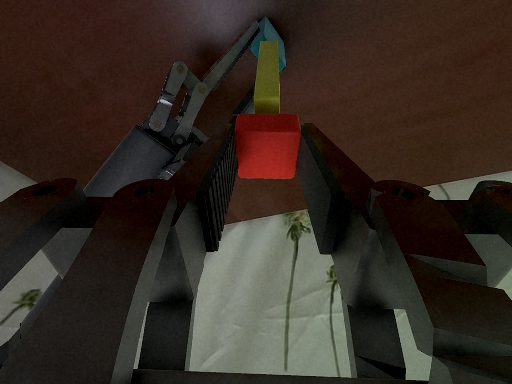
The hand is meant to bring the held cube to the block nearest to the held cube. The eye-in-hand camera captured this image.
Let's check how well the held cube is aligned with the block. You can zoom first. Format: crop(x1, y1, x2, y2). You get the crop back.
crop(220, 70, 330, 180)
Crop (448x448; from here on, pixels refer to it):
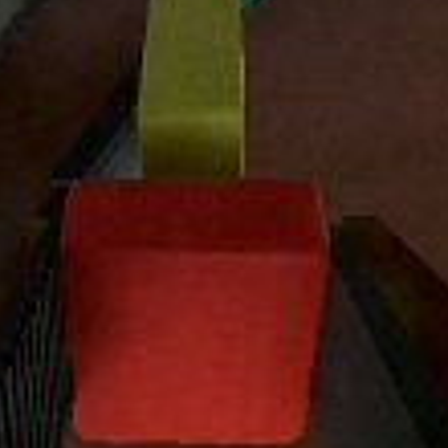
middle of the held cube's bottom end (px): [191, 280]
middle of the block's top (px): [191, 217]
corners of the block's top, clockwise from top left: [135, 115], [246, 113], [238, 302], [145, 303]
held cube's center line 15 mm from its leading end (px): [191, 358]
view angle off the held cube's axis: 36.3°
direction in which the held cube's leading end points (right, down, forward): [0.03, -0.77, 0.64]
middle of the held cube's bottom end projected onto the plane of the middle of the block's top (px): [191, 239]
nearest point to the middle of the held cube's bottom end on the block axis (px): [190, 258]
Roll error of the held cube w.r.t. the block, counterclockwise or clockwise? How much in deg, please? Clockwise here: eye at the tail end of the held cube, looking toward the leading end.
clockwise, 1.9°
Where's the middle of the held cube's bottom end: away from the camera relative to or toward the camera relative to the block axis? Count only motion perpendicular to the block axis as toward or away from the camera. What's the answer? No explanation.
away
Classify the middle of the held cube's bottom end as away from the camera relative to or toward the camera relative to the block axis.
away
